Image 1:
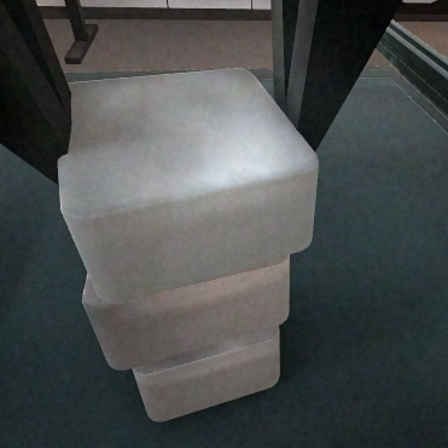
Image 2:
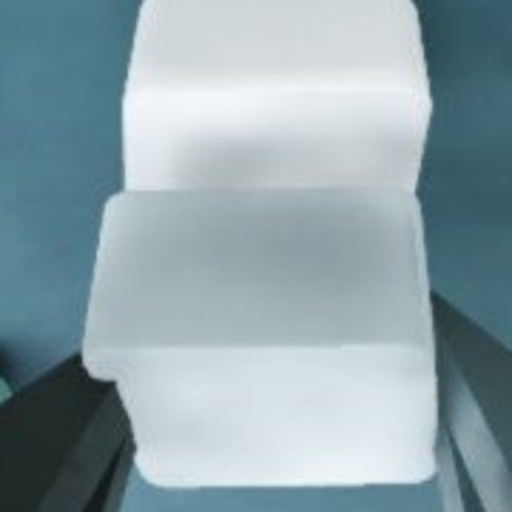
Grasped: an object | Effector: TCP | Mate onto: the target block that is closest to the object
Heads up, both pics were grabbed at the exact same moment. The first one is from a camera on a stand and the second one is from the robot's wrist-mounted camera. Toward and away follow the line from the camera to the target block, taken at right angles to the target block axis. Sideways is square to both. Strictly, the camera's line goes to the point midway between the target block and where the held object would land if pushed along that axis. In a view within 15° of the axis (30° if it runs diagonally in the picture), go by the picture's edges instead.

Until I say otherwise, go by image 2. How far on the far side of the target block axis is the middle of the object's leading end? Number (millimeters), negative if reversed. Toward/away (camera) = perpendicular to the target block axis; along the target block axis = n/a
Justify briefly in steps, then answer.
Image 2: leading end at (278, 268), target block at (267, 198)
Image 1: leading end at (193, 207), target block at (187, 222)
Let g be the gap along the axis, d the offset away from image 2's camera, and s the offset to the right in image 2
s ≈ 1.7 mm
In image 2 it looks 9.5 mm out along the axis: 0.76 g + 0.65 d - 0.01 s = 9.5
In image 1 it looks 2.9 mm out along the axis: 0.79 g - 0.61 d = 2.9
Solving: g = 7.9 mm, d = 5.4 mm
Answer: 5.4
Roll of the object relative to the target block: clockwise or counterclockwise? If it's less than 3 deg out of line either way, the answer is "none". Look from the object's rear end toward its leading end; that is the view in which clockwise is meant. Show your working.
Across its leading end, its midline runs from (133, 274) to (425, 262)
Matched to the target block, that would run from (131, 266) to (424, 270)
So it's rolled about 6° counterclockwise
Answer: counterclockwise
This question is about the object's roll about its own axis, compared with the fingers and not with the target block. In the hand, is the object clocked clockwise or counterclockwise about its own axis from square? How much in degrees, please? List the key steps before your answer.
Across its leading end, its midline runs from (133, 274) to (425, 262)
Square in the fingers, that would run from (131, 266) to (424, 271)
So it's rolled about 6° counterclockwise
Answer: 6 deg counterclockwise
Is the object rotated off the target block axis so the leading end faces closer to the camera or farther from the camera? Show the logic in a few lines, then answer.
If it were straight, the object would be seen about 53° from end-on
It's seen about 59° from end-on
Its rear end leans 59 - 53 = 6° farther from the camera, so its leading end points closer to the camera
Answer: closer
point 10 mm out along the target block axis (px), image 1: (182, 187)
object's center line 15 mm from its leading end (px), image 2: (275, 373)
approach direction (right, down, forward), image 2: [-0.01, -0.65, 0.76]
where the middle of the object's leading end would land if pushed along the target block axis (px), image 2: (278, 223)
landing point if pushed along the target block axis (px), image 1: (198, 235)
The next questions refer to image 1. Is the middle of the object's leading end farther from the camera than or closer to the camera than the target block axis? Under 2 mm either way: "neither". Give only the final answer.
closer
